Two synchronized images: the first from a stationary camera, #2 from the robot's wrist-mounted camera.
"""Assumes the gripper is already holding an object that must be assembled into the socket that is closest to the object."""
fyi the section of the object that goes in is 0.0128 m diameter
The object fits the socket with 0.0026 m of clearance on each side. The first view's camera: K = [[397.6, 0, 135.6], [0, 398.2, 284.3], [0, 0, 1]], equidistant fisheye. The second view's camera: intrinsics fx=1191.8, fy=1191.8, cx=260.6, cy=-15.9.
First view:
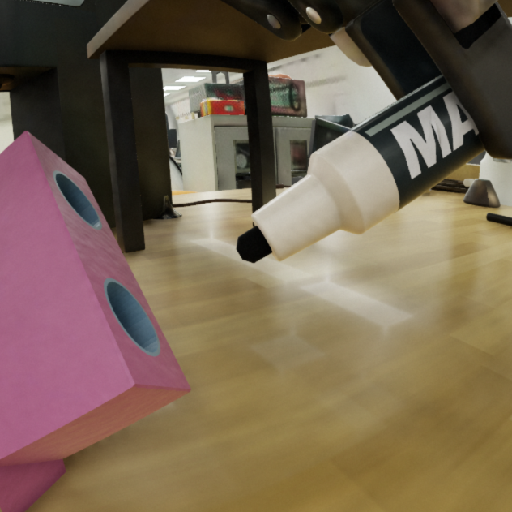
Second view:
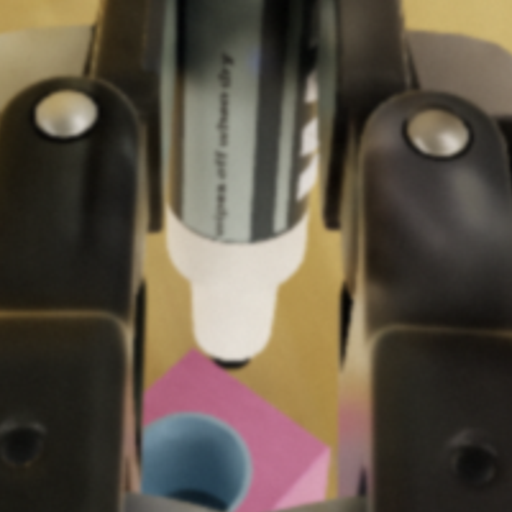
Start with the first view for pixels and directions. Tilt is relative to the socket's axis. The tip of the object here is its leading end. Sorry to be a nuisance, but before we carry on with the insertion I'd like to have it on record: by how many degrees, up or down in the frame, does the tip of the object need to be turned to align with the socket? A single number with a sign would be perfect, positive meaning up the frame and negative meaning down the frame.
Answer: -3°
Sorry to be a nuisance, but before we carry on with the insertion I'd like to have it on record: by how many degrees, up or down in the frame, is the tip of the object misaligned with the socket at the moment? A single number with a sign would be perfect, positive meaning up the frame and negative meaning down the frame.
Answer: +3°
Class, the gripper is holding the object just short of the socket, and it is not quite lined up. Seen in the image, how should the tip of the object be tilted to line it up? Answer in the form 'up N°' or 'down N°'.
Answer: down 3°
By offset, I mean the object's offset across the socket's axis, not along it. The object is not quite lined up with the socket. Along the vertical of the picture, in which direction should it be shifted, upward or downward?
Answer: Upward
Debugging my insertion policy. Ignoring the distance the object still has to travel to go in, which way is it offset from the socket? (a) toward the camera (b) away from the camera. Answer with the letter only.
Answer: a
